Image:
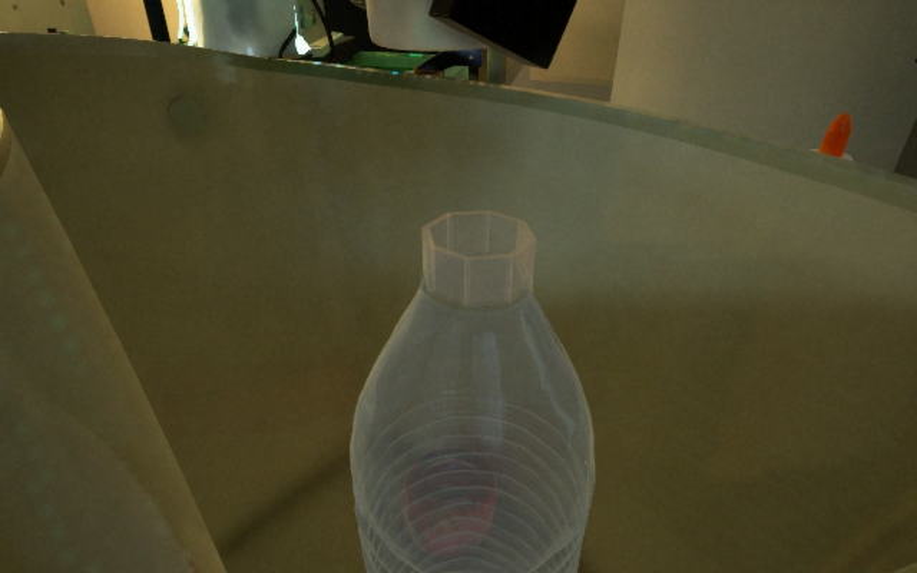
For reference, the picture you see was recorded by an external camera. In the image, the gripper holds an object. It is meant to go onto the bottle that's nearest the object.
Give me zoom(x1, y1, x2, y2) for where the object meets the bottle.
zoom(280, 0, 620, 340)
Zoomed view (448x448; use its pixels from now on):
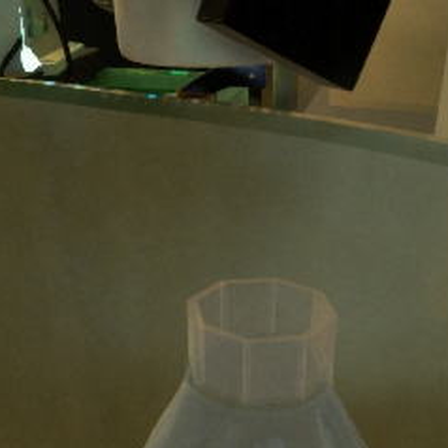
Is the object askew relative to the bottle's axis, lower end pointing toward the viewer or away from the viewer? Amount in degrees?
1° toward
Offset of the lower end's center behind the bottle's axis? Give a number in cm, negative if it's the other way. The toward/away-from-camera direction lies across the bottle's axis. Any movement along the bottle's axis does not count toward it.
1.0
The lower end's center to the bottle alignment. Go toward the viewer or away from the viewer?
Toward
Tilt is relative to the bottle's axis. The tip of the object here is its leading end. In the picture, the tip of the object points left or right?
right
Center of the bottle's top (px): (260, 307)
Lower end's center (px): (221, 53)
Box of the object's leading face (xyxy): [119, 40, 322, 69]
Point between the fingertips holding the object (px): (215, 49)
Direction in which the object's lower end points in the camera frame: [0.03, 0.86, 0.51]
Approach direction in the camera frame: [-0.01, 0.85, 0.52]
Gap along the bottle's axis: 3.4 cm
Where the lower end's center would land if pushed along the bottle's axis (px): (220, 279)
